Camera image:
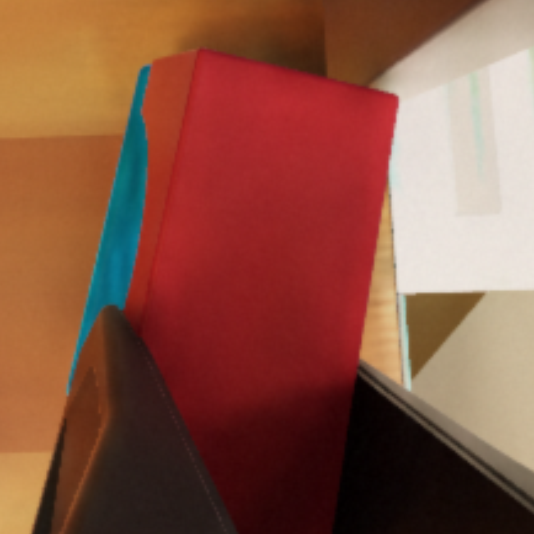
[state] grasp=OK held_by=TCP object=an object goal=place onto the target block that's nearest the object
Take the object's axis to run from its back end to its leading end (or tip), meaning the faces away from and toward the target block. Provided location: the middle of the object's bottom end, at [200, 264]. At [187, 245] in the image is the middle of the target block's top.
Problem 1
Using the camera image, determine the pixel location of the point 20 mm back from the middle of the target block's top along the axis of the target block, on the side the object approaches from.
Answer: [181, 262]
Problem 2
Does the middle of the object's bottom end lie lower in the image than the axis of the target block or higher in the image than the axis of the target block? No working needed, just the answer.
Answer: lower
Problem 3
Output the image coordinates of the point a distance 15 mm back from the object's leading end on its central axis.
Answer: [229, 283]
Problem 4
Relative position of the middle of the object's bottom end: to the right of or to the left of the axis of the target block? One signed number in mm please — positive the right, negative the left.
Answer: 2.6
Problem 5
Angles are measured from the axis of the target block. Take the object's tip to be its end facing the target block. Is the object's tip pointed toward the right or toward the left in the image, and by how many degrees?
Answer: Toward the left, 17°
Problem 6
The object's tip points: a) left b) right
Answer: a
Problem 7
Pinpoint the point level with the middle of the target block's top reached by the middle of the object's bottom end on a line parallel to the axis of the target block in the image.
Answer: [202, 256]
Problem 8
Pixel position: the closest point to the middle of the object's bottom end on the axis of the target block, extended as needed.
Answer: [184, 252]
